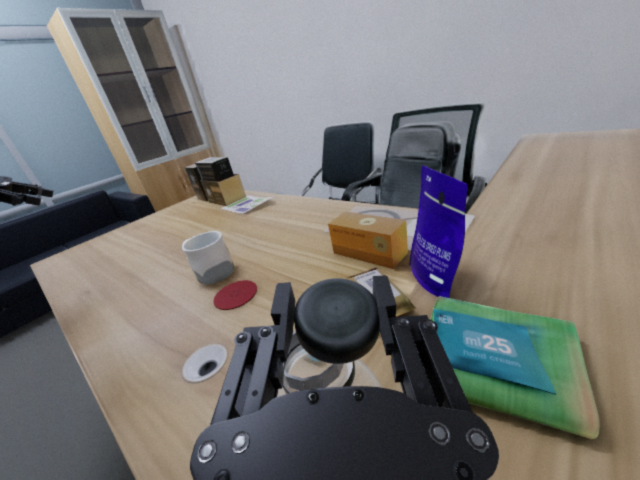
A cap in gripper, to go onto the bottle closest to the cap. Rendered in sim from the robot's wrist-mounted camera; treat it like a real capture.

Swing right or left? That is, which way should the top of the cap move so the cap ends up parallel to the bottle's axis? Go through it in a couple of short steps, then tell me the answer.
Bottom at [337, 323]
10 mm back along its center line: [336, 311]
If it were straight, that would be at [333, 308]
The difference has a component of 1.6 px right
At about 2.09 px/mm, that's 1.6 / 2.09 = 0.8 mm
Its top leans asin(0.8 / 10) = 5° that way, so its bottom points left
=> left
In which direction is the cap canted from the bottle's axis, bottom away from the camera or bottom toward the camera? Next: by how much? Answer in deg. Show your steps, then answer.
If it were straight, the cap would be seen about 46° from end-on
It's seen about 33° from end-on
Its top leans 46 - 33 = 13° toward the camera, so its bottom points away from the camera
=> away, 13°
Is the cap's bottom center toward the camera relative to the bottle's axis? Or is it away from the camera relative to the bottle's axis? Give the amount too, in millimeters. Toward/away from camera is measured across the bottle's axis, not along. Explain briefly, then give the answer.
Bottom at [337, 323], bottle at [308, 350]
Gap along the axis ≈ 16.8 mm
Pushed straight on, it lands at [342, 346]
Its miss has a component of 6.1 px toward the camera
Scale that way ≈ 1.51 px/mm
Offset = 6.1 / 1.51 = 4.0 mm
=> toward, 4.0 mm
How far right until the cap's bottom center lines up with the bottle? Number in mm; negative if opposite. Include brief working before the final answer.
Bottom at [337, 323], bottle at [308, 350]
Gap along the axis ≈ 16.8 mm
Pushed straight on, it lands at [342, 346]
Its miss has a component of 33.2 px right
Scale that way ≈ 1.9 px/mm
Offset = 33.2 / 1.9 = 17.5 mm
=> -17.5
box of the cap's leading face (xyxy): [295, 290, 379, 364]
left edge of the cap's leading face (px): [296, 333]
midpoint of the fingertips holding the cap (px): [332, 292]
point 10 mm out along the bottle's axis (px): [304, 336]
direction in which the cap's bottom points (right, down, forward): [0.07, 0.75, 0.65]
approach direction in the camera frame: [0.19, 0.86, 0.47]
